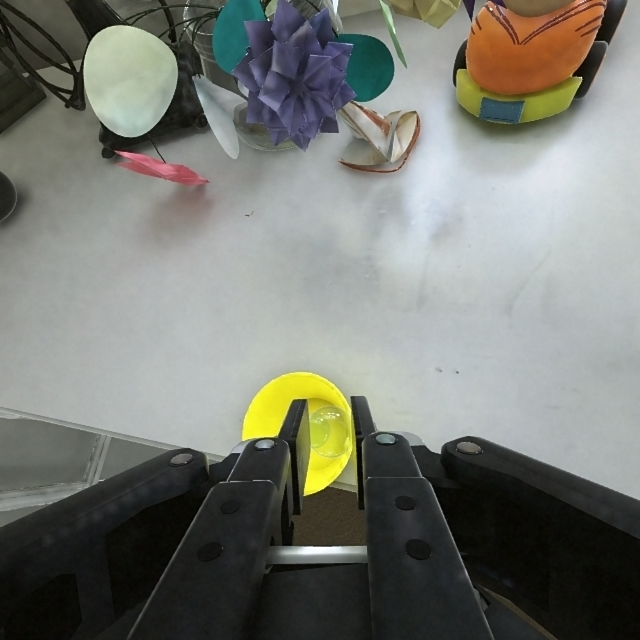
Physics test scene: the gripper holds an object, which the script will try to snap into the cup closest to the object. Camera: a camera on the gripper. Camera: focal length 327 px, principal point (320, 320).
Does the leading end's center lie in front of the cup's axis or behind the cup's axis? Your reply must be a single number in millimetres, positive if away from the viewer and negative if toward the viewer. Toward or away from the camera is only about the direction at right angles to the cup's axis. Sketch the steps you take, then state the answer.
Leading end at (330, 430), cup at (295, 430)
Gap along the axis ≈ 30.6 mm
Pushed straight in, it lands at (345, 433)
Its miss has a component of 50.7 px toward the viewer
Scale that way ≈ 1.98 px/mm
Offset = 50.7 / 1.98 = 25.6 mm
=> -25.6
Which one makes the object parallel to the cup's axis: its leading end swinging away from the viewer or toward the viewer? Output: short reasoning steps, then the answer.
Leading end at (330, 430)
10 mm back along its center line: (330, 435)
If it were straight, that would be at (324, 429)
The difference has a component of 6.1 px toward the viewer
At about 2.67 px/mm, that's 6.1 / 2.67 = 2.3 mm
Its back end leans asin(2.3 / 10) = 13° that way, so its leading end points away from the viewer
=> Toward
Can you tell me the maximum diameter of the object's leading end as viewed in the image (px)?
52 px
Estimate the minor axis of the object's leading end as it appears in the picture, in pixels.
49 px
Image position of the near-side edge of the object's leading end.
(355, 433)
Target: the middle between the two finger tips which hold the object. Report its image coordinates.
(330, 423)
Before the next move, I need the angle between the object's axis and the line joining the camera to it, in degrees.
10°
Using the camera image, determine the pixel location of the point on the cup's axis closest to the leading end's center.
(270, 427)
